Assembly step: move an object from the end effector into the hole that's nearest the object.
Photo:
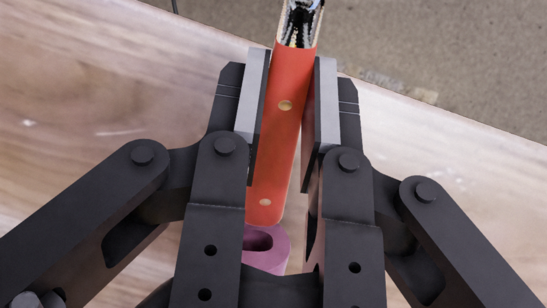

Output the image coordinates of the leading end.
(259, 220)
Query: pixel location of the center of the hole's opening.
(250, 240)
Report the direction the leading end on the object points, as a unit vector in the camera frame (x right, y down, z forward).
[-0.14, 0.68, 0.72]
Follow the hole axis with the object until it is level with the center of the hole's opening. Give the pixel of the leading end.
(256, 231)
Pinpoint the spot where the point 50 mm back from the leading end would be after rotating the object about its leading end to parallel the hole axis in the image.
(280, 117)
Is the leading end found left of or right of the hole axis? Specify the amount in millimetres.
Right, 2.0 mm
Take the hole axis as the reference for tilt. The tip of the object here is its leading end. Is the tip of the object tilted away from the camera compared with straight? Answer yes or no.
yes
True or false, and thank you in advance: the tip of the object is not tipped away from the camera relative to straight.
False
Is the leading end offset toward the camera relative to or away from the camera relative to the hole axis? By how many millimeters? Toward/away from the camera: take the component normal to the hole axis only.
Away, 5.3 mm
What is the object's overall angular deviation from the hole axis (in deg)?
11 deg
